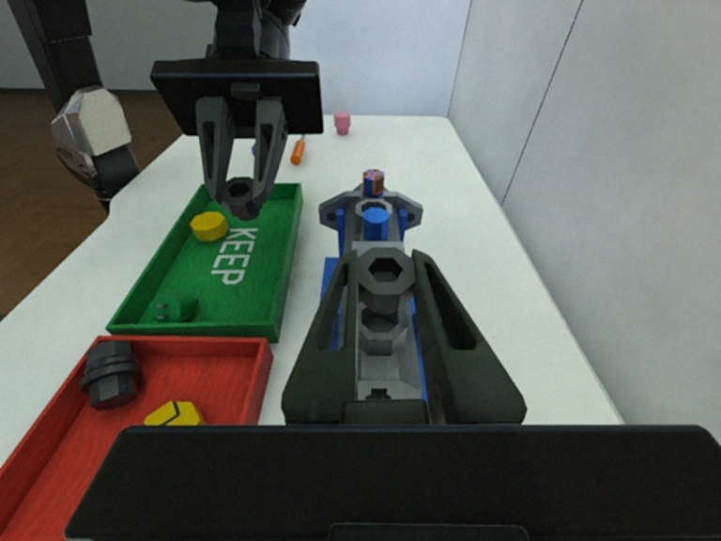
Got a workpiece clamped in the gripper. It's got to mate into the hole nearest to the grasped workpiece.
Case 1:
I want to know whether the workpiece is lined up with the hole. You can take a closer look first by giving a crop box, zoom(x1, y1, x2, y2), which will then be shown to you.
zoom(320, 230, 440, 350)
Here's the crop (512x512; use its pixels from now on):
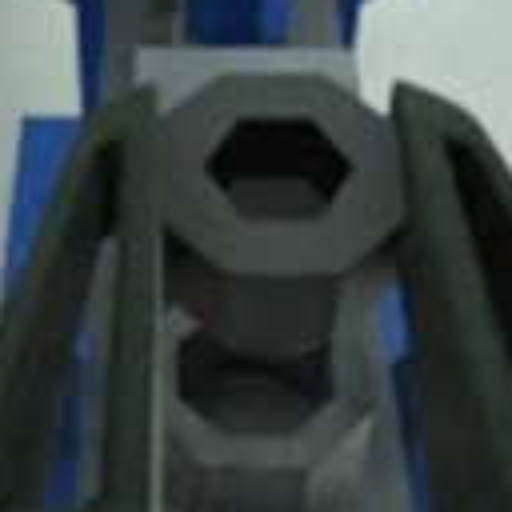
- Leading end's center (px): (265, 292)
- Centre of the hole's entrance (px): (254, 369)
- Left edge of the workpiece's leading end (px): (187, 284)
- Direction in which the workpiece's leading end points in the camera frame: [0.00, 0.64, 0.77]
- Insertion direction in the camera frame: [-0.01, 0.71, 0.71]
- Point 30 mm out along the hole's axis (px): (271, 186)
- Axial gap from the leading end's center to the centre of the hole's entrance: 14 mm
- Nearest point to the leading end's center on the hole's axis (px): (261, 293)
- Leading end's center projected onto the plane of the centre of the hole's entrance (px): (258, 368)
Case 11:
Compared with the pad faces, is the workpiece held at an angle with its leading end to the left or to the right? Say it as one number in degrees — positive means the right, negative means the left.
-0.5
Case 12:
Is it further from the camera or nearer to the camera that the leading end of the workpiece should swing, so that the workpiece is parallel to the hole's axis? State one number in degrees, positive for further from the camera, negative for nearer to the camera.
-5.5
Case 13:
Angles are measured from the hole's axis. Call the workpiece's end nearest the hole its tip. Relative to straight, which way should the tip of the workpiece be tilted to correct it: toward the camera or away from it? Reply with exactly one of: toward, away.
toward
